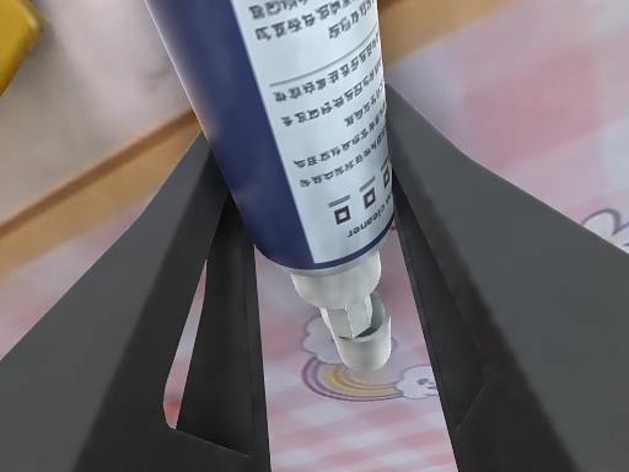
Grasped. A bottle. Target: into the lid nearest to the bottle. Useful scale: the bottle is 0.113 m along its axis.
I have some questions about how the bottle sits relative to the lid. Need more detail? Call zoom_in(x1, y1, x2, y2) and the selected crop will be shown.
zoom_in(260, 200, 460, 400)
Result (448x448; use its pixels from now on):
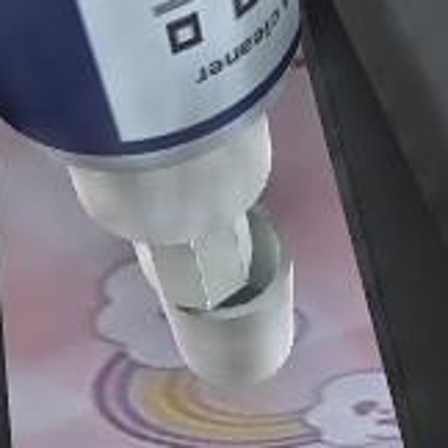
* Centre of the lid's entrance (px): [220, 254]
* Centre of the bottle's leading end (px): [198, 261]
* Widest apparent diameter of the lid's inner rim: 120 px
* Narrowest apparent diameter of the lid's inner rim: 103 px
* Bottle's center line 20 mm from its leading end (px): [173, 166]
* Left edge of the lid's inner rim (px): [160, 266]
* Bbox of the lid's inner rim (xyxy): [161, 204, 280, 308]
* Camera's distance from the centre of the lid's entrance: 13.6 cm
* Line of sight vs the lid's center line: 31°
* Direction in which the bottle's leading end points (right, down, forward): [0.19, 0.65, 0.73]
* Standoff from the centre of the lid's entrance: 0.0029 m
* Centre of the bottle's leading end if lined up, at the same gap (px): [217, 243]
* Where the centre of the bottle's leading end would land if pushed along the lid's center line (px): [200, 272]
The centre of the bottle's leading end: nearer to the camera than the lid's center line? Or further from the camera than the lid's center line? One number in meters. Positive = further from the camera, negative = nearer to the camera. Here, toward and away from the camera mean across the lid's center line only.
-0.0020
